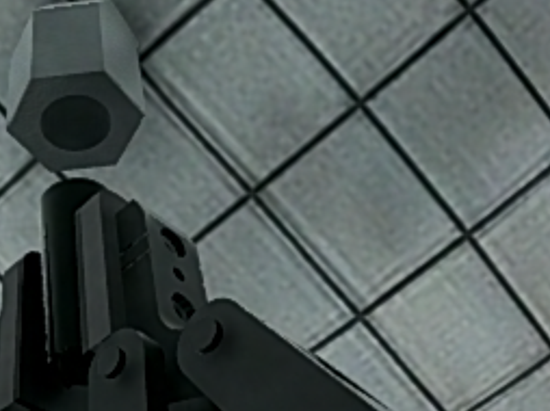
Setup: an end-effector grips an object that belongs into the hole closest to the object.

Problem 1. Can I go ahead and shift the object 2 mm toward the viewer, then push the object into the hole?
Yes. It's already straight, so go ahead.

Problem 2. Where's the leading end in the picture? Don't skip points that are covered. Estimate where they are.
(76, 204)

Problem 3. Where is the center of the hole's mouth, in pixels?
(75, 123)

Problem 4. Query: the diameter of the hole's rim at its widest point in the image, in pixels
72

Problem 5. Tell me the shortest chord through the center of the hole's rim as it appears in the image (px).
56

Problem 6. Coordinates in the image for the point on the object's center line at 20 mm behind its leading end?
(81, 275)

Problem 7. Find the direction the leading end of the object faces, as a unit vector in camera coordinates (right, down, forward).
[-0.04, -0.69, 0.72]

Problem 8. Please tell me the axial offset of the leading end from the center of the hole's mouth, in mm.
25

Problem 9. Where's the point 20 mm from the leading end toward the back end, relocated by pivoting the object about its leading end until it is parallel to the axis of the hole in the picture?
(78, 274)

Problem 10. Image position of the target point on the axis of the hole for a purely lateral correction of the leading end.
(78, 196)

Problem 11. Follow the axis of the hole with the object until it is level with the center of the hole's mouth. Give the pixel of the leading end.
(74, 131)
